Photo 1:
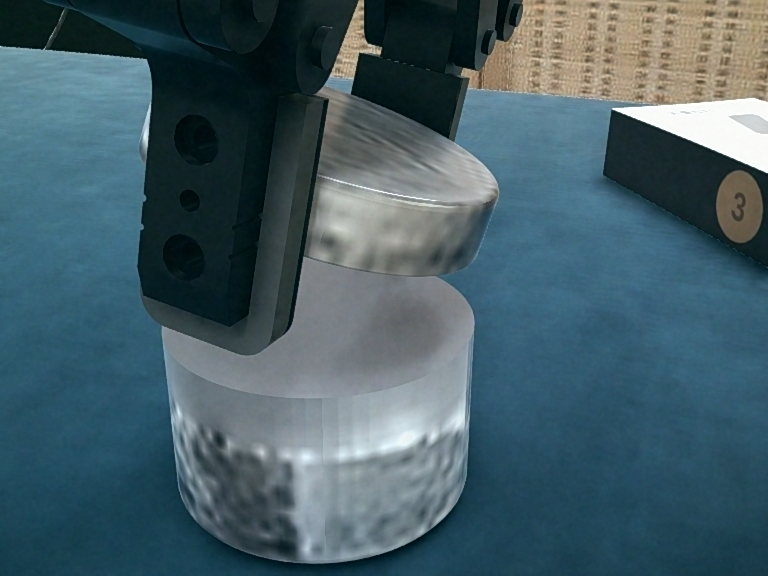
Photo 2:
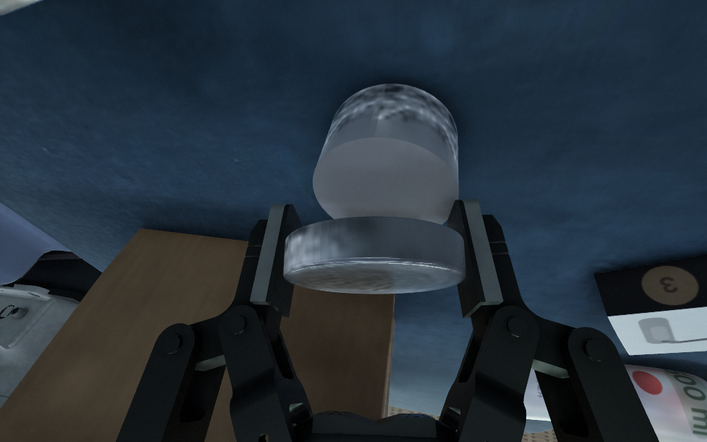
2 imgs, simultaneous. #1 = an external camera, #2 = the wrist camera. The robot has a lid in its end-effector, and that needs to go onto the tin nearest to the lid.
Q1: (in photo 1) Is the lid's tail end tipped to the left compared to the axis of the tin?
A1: no

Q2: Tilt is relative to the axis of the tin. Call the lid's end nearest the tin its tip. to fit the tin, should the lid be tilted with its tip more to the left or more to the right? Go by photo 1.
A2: right
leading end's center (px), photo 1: [314, 191]
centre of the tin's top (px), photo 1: [319, 315]
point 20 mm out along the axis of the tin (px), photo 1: [316, 215]
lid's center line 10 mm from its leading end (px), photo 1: [331, 138]
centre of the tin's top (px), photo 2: [382, 196]
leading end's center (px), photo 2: [372, 247]
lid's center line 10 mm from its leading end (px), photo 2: [373, 275]
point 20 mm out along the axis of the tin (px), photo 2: [375, 237]
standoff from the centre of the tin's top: 24.7 mm
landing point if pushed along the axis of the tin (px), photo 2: [381, 196]
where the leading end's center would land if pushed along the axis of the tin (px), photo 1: [318, 316]

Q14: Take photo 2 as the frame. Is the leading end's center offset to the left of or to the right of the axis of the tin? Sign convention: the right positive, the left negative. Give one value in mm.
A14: -0.4

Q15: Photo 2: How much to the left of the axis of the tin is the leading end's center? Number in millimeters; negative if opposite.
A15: 0.4
